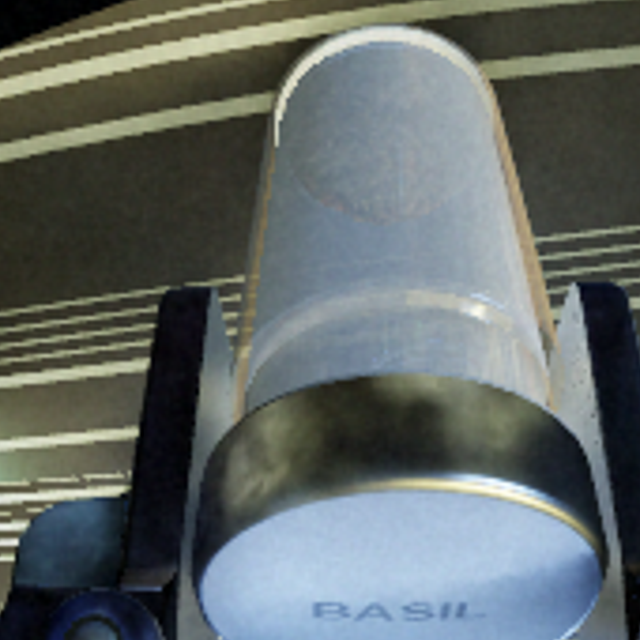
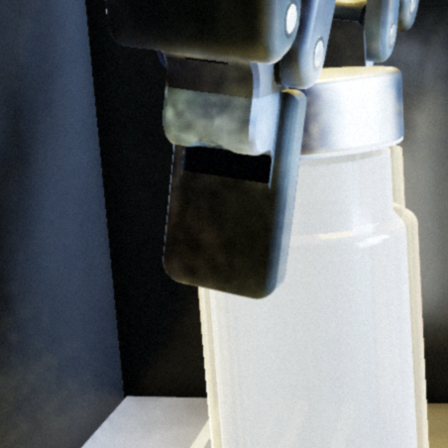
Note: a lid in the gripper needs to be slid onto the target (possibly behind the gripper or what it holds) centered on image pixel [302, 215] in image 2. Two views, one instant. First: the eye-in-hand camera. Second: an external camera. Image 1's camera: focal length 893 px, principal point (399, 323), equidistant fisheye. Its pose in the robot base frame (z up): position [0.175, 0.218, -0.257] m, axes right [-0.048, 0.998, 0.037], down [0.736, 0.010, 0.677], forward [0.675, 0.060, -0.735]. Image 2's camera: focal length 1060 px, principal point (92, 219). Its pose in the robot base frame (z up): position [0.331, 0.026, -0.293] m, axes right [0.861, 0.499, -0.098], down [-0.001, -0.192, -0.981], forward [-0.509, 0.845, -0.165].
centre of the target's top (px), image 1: (399, 422)
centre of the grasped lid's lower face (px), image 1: (396, 502)
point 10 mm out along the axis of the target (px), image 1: (402, 486)
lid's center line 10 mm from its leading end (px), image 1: (400, 577)
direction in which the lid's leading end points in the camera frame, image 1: [-0.04, -0.68, 0.73]
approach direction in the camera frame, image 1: [-0.04, -0.68, 0.74]
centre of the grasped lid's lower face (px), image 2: (286, 146)
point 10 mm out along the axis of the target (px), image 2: (299, 165)
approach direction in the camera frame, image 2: [0.10, 0.98, 0.17]
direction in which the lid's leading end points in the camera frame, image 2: [0.09, 0.98, 0.17]
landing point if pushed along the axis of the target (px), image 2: (291, 215)
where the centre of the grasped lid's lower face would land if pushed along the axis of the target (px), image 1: (392, 411)
